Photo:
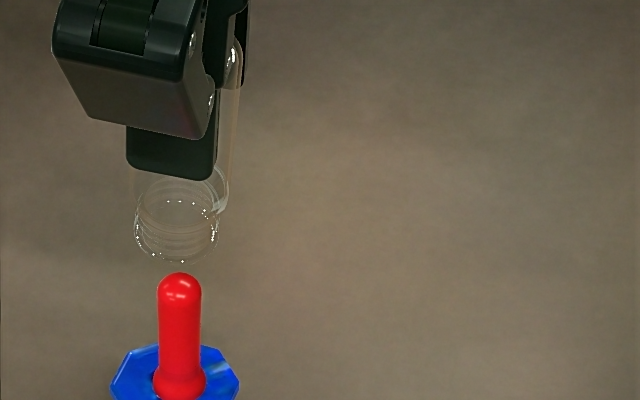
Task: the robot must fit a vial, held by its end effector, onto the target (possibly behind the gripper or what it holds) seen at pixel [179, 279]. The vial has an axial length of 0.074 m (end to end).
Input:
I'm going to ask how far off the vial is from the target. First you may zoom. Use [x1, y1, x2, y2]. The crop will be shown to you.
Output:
[80, 120, 350, 390]
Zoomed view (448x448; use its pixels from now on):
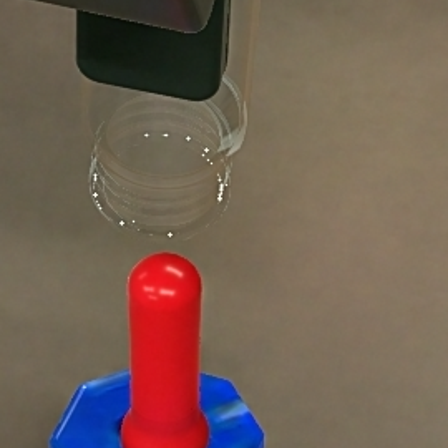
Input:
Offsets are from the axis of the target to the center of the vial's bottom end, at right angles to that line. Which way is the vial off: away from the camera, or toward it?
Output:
toward
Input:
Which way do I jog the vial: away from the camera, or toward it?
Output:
away
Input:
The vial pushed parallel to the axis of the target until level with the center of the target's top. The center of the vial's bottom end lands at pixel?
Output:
(160, 296)
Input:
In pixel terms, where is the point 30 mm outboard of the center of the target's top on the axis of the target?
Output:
(164, 134)
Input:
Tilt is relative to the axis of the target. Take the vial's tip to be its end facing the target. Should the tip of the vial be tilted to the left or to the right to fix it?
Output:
The tip should be tilted to the right.
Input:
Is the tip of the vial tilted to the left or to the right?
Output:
The tip is tilted to the left.
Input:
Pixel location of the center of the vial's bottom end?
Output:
(159, 189)
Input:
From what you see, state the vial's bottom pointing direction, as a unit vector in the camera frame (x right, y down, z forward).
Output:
[-0.10, 0.62, 0.78]
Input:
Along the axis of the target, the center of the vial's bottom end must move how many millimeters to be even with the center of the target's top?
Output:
25 mm
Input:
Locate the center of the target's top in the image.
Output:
(164, 265)
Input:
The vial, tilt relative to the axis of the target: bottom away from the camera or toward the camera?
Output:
Away
